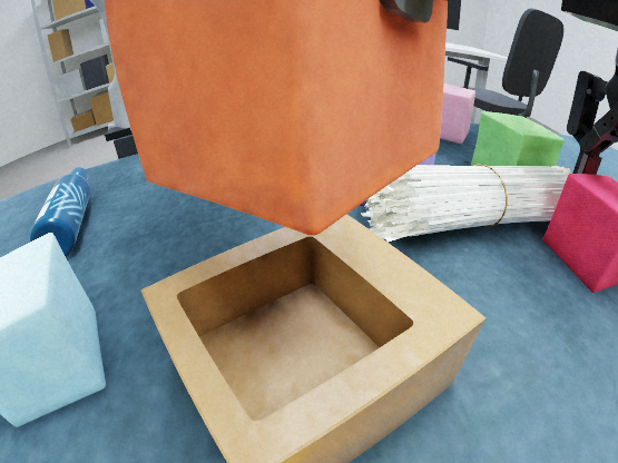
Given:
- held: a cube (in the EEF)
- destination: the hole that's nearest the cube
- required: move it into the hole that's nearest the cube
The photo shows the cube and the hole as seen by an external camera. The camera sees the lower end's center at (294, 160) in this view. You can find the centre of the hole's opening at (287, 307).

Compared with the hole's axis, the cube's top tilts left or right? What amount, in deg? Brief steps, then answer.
Lower end at (294, 160)
50 mm back along its center line: (281, 3)
If it were straight, that would be at (287, 2)
The difference has a component of 5.8 px left
At about 3.75 px/mm, that's 5.8 / 3.75 = 1.5 mm
Its top leans asin(1.5 / 50) = 2° that way, so its lower end points right
Final answer: 2 degrees left
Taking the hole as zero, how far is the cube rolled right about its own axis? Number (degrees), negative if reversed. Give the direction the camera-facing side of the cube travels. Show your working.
Across its lower end, its midline runs from (224, 148) to (394, 185)
Matched to the hole, that would run from (247, 140) to (369, 196)
So it's rolled about 17° right
Final answer: +17
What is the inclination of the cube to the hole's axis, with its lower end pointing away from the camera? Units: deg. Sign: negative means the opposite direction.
-3
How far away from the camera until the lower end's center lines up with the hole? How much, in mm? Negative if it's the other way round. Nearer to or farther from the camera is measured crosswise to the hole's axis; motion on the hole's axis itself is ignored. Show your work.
Lower end at (294, 160), hole at (287, 307)
Gap along the axis ≈ 59.5 mm
Pushed straight in, it lands at (301, 294)
Its miss has a component of 12.8 px away from the camera
Scale that way ≈ 1.72 px/mm
Offset = 12.8 / 1.72 = 7.4 mm
Final answer: -7.4
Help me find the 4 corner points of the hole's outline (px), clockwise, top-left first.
(174, 294), (310, 234), (417, 324), (253, 424)
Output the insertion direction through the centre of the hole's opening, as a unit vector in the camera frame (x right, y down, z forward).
[0.03, 0.66, 0.75]
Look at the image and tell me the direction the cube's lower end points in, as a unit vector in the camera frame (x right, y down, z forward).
[0.06, 0.70, 0.72]
